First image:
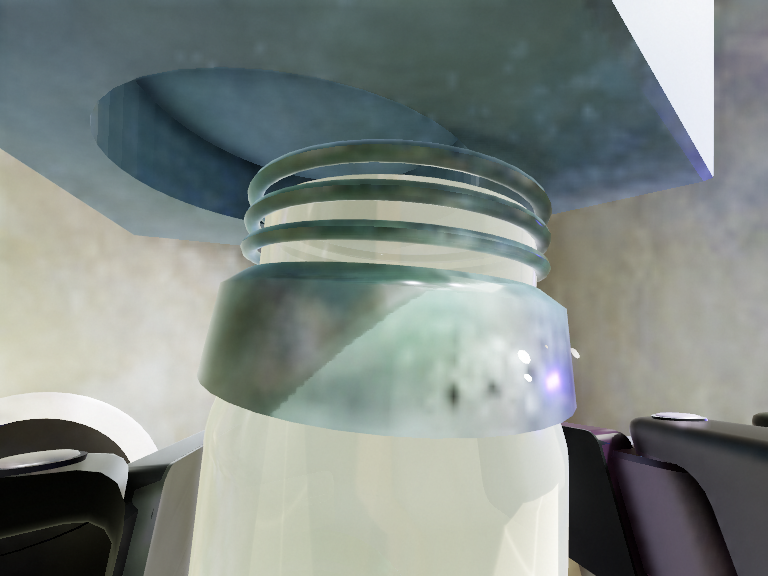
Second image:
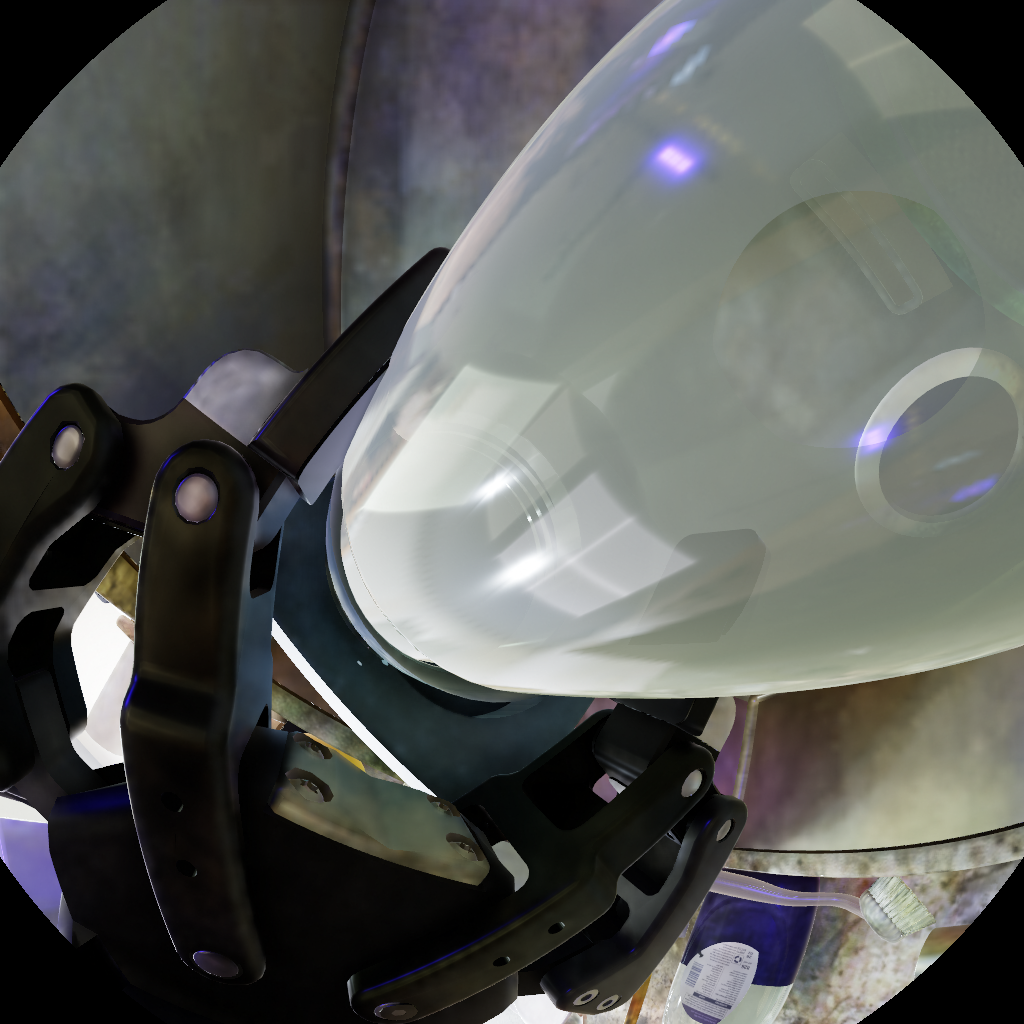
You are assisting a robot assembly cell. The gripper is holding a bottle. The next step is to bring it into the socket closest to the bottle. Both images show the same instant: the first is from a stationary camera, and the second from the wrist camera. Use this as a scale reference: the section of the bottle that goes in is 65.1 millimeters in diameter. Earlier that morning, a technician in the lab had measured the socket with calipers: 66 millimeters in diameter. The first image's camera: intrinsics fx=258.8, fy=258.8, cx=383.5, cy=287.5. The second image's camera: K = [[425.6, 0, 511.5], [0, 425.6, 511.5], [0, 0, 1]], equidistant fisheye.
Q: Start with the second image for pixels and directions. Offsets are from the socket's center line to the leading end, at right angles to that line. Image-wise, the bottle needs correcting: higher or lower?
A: Lower
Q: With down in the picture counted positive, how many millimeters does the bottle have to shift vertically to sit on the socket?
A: 8 mm
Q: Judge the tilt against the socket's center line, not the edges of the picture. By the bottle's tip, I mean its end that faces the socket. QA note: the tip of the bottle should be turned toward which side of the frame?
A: Right
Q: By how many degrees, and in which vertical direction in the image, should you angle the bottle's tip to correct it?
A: 5° down
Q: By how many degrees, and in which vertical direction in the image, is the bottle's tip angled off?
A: 5° up
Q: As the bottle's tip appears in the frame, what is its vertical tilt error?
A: Tip tilted up
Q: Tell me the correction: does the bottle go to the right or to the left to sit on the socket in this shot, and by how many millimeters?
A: To the right, 16 millimeters
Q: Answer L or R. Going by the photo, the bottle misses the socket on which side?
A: L
